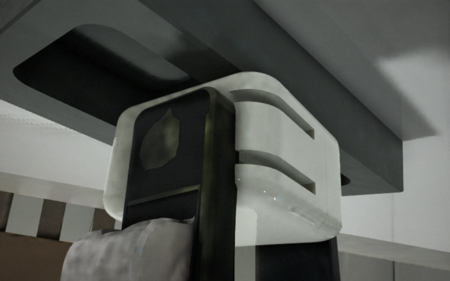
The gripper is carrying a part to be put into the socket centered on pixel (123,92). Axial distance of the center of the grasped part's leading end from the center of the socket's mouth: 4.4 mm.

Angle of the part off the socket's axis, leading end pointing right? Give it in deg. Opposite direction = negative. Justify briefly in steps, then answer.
Leading end at [232, 122]
10 mm back along its center line: [229, 158]
If it were straight, that would be at [226, 158]
The difference has a component of 2.4 px right
At about 3.93 px/mm, that's 2.4 / 3.93 = 0.6 mm
Its tail end leans asin(0.6 / 10) = 3° that way, so its leading end points left
Answer: -3
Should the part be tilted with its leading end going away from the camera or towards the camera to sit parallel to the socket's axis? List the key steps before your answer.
Leading end at [232, 122]
10 mm back along its center line: [229, 158]
If it were straight, that would be at [226, 158]
The difference has a component of 0.7 px towards the camera
At about 1.42 px/mm, that's 0.7 / 1.42 = 0.5 mm
Its tail end leans asin(0.5 / 10) = 3° that way, so its leading end points away from the camera
Answer: towards
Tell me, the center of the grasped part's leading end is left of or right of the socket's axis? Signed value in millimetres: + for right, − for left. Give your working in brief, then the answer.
Leading end at [232, 122], socket at [123, 92]
Gap along the axis ≈ 4.4 mm
Pushed straight in, it lands at [234, 107]
Its miss has a component of 111.6 px right
Scale that way ≈ 3.79 px/mm
Offset = 111.6 / 3.79 = 29.4 mm
Answer: 29.4
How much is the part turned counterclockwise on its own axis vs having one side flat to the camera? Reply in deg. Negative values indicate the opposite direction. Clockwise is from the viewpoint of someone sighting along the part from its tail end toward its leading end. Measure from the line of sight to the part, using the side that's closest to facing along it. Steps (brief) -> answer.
Across its leading end, its midline runs from [171, 137] to [306, 104]
Square to the camera, that would run from [152, 117] to [312, 128]
So it's rolled about 35° counterclockwise
Answer: 35
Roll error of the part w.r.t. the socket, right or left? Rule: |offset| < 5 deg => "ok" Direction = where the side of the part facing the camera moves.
right
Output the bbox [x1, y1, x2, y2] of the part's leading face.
[116, 58, 339, 161]
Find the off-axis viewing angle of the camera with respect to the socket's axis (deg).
65 deg
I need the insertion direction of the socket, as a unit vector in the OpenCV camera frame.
[0.14, -0.92, 0.37]
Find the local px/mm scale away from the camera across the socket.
1.7
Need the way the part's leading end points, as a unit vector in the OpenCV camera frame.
[0.07, -0.91, 0.40]
